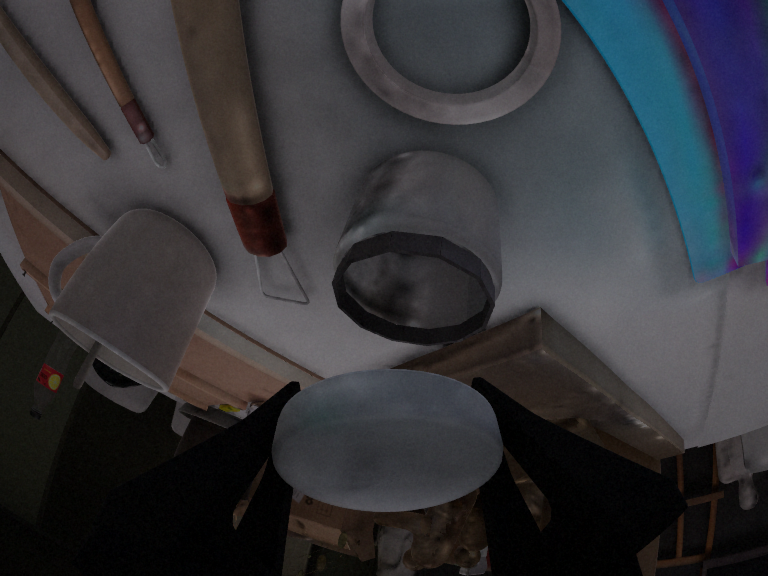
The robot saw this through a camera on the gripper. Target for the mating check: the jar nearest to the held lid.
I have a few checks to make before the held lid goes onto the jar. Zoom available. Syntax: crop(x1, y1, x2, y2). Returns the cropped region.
crop(200, 110, 630, 540)
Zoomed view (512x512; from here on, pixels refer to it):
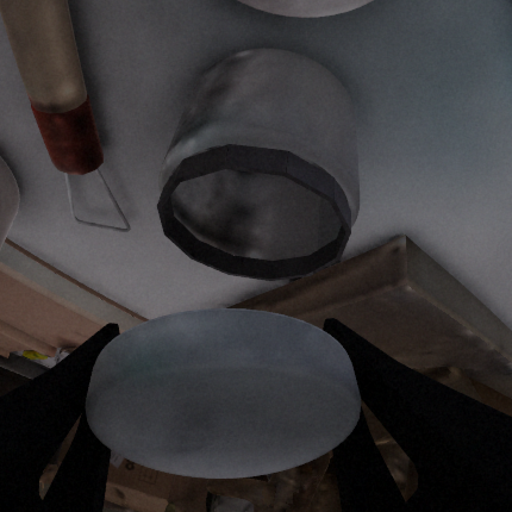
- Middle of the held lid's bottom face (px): (223, 396)
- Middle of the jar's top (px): (251, 233)
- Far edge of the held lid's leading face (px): (219, 447)
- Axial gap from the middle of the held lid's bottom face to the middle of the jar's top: 45 mm
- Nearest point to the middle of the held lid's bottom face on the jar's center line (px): (221, 393)
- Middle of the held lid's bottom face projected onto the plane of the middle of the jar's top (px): (252, 238)
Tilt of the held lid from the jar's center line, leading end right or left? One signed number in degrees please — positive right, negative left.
-10
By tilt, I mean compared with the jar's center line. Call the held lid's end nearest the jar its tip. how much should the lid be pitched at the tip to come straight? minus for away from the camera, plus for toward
+22°
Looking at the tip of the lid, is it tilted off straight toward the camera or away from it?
Away
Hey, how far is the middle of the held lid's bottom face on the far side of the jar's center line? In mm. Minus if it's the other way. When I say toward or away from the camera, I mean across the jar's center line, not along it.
2
